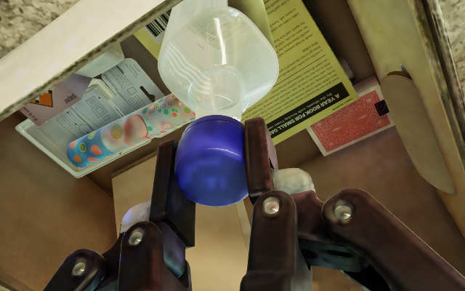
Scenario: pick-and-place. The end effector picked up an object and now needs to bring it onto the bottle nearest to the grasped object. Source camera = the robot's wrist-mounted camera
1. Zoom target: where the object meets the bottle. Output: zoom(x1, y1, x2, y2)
zoom(100, 20, 330, 250)
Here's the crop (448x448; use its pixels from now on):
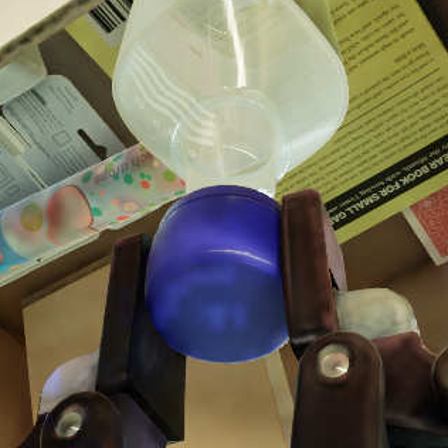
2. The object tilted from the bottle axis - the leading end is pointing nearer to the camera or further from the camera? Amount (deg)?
further, 1.1°
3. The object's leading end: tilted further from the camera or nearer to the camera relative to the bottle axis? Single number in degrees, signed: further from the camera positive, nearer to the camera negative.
+1.1
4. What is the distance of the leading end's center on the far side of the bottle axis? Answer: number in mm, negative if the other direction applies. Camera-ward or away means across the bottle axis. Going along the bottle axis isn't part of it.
-13.7
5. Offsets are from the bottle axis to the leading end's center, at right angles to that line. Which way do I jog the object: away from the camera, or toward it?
away
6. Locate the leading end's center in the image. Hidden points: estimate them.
(228, 240)
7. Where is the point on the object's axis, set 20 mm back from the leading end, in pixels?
(224, 308)
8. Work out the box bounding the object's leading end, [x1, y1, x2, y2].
[158, 182, 298, 291]
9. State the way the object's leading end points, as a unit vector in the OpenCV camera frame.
[0.00, -0.63, 0.78]
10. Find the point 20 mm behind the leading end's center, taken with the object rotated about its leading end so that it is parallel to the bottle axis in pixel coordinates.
(227, 309)
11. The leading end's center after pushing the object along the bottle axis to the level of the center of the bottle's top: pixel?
(229, 145)
